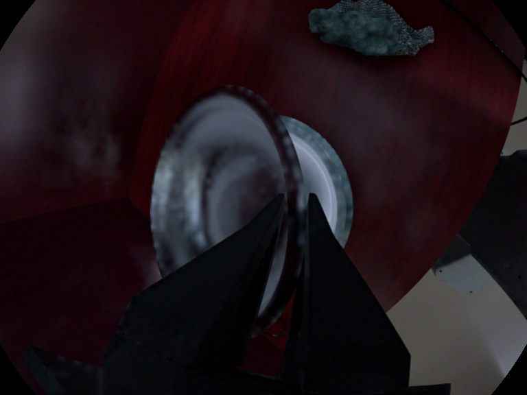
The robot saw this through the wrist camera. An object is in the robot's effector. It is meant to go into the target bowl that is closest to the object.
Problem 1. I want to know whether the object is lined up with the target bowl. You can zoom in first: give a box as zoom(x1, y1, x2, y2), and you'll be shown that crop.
zoom(150, 50, 470, 370)
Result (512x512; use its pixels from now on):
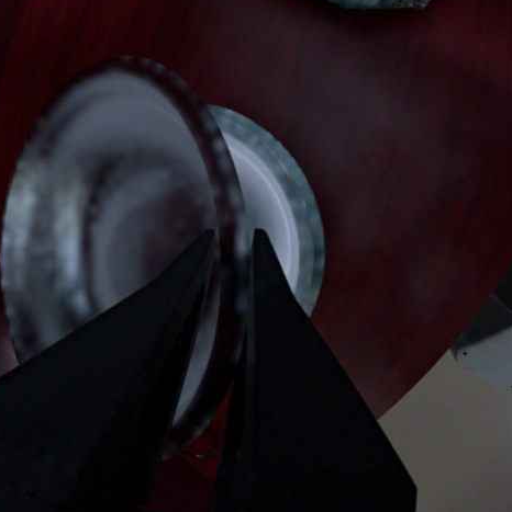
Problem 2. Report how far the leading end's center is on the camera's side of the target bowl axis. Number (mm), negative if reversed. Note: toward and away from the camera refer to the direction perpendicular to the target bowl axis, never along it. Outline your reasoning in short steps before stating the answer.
Leading end at [142, 260], target bowl at [166, 252]
Gap along the axis ≈ 38.0 mm
Pushed straight in, it lands at [176, 247]
Its miss has a component of 11.2 px closer to the camera
Scale that way ≈ 1.4 px/mm
Offset = 11.2 / 1.4 = 8.0 mm
=> 8.0
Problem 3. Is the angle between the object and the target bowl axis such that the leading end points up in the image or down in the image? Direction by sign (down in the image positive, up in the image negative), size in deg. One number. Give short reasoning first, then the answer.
Leading end at [142, 260]
30 mm back along its center line: [94, 261]
If it were straight, that would be at [106, 275]
The difference has a component of 16.8 px up in the image
At about 2.23 px/mm, that's 16.8 / 2.23 = 7.5 mm
Its rear end leans asin(7.5 / 30) = 14° that way, so its leading end points down in the image
=> 14
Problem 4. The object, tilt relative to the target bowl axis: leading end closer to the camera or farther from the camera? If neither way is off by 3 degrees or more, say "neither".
closer
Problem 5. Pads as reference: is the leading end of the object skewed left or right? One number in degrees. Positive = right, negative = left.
30
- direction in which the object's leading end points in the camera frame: [0.66, 0.03, 0.75]
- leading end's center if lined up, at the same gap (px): [131, 266]
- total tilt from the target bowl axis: 18 degrees
